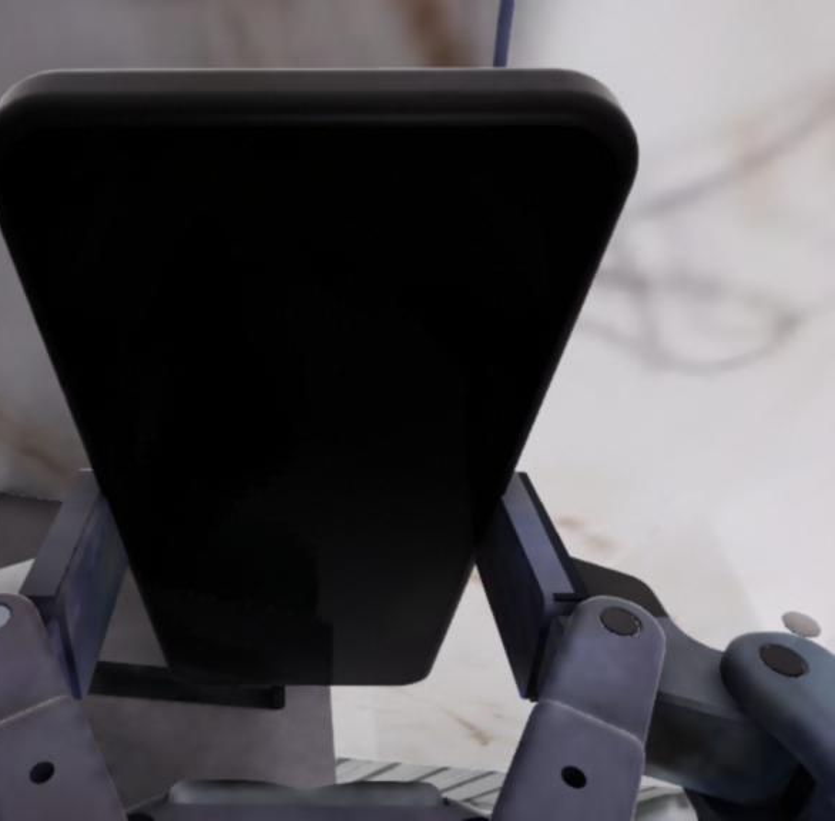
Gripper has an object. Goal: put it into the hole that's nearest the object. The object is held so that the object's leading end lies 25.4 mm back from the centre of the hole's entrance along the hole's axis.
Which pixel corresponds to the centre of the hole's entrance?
(171, 684)
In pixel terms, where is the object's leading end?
(299, 672)
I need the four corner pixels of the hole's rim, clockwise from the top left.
(50, 655), (284, 678), (285, 710), (43, 690)
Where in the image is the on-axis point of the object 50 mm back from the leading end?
(300, 597)
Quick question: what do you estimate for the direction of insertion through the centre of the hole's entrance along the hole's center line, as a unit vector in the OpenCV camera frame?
[-0.34, 0.61, 0.71]
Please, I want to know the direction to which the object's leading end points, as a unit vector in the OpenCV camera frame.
[0.01, 0.64, 0.77]
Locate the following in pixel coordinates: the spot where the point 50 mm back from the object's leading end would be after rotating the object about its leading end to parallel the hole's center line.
(372, 599)
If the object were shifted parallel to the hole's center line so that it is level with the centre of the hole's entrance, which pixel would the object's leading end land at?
(271, 699)
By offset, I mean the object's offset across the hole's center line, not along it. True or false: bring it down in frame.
False
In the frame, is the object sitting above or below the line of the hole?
Below
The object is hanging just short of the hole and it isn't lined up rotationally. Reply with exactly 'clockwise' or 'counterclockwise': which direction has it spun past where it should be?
clockwise
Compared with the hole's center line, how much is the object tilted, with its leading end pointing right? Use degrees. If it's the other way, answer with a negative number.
20
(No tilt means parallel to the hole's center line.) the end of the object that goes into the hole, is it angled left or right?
right
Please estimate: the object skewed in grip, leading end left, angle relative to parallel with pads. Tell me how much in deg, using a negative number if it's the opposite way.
0
